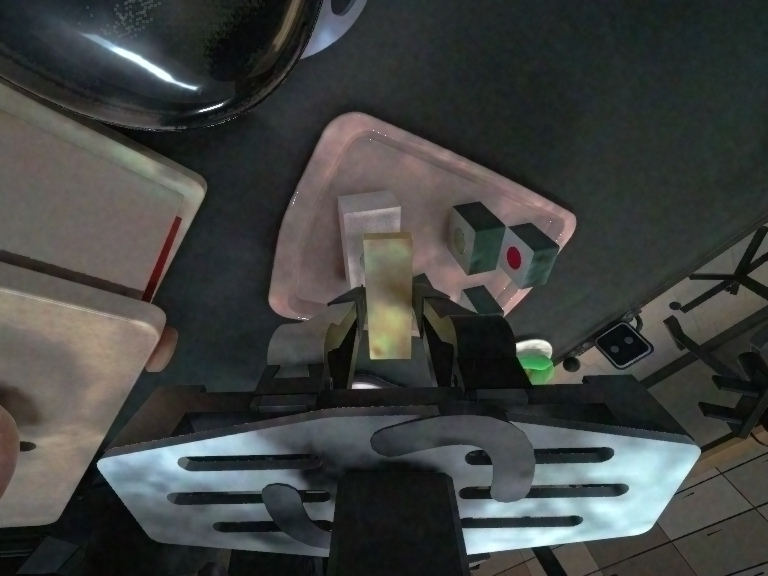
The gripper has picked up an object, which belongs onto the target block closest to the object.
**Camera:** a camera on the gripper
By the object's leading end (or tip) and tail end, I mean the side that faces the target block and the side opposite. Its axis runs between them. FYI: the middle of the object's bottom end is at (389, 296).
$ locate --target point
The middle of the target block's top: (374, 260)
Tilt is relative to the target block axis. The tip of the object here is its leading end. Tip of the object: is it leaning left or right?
Right.
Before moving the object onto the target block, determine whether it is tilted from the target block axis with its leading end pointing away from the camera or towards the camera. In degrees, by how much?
Away, 17°
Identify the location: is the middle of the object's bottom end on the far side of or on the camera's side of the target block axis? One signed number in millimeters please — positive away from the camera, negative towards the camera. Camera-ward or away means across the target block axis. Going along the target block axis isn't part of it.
-0.3
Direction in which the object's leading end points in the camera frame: [0.01, -0.48, 0.88]
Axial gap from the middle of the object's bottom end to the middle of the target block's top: 35.9 mm
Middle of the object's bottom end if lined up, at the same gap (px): (389, 296)
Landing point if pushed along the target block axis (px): (374, 259)
